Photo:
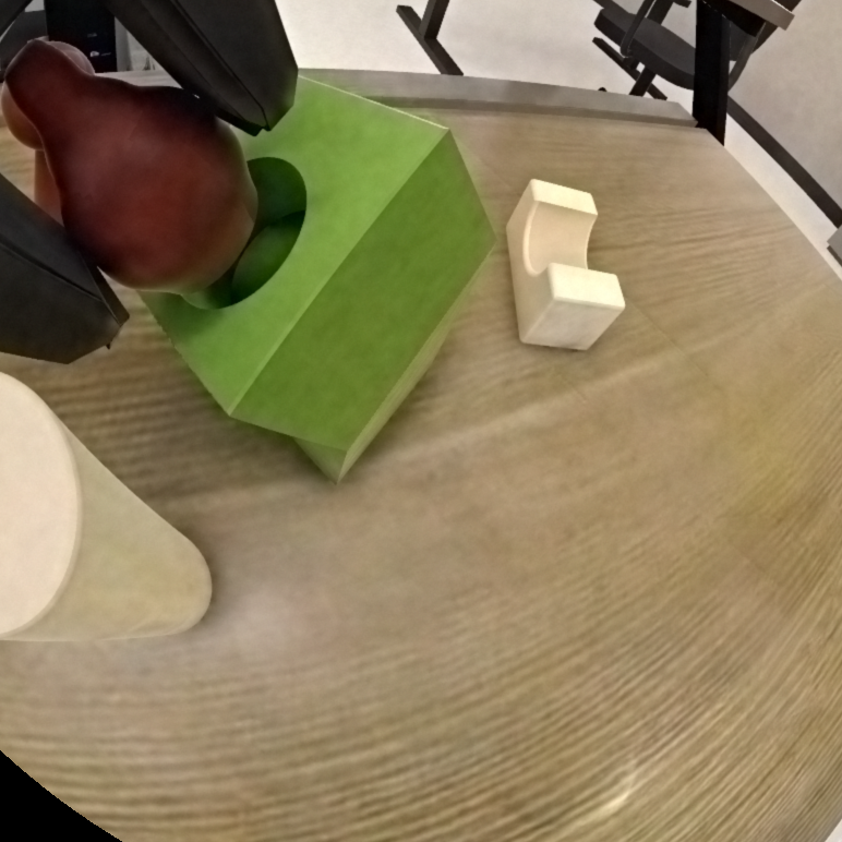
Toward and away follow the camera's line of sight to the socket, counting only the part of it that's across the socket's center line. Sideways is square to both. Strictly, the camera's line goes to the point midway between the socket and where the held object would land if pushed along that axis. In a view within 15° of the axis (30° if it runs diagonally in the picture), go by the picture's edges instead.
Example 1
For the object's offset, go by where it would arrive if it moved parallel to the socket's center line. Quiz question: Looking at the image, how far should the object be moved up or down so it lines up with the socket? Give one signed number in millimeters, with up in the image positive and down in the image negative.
+4.0 mm
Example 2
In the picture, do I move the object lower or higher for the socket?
Move it higher in the picture.
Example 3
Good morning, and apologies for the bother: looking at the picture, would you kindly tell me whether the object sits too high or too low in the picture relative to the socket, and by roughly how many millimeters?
Too low, by 4.0 mm
